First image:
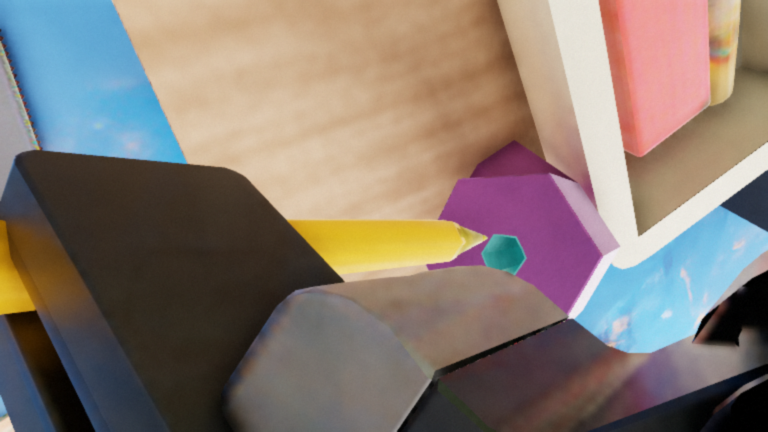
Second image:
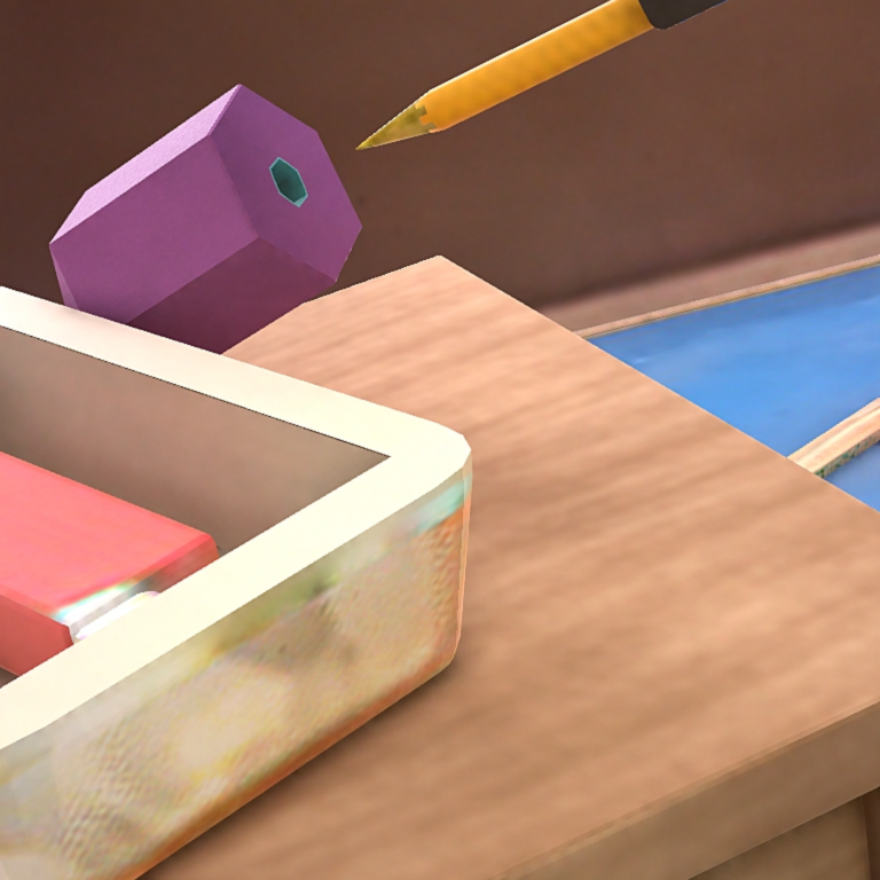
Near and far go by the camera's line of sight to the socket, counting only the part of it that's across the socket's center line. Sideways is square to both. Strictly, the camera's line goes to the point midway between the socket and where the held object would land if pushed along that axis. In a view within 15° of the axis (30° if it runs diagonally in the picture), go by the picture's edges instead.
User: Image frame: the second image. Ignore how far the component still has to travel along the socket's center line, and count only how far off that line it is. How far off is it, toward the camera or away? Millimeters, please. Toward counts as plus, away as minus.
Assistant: +5.2 mm
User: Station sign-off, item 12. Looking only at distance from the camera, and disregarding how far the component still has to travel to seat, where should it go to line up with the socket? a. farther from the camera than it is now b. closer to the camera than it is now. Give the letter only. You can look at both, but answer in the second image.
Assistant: a
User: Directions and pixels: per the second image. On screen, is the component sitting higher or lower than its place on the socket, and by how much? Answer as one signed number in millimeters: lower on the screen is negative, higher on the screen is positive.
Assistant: -2.0 mm
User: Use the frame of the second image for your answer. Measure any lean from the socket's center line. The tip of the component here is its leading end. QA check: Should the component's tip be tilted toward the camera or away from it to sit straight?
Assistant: The tip should be tilted 6° away from the camera.
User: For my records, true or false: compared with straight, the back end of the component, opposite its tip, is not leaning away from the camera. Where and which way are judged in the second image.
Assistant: False
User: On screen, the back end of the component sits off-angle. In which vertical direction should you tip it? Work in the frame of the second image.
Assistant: Up
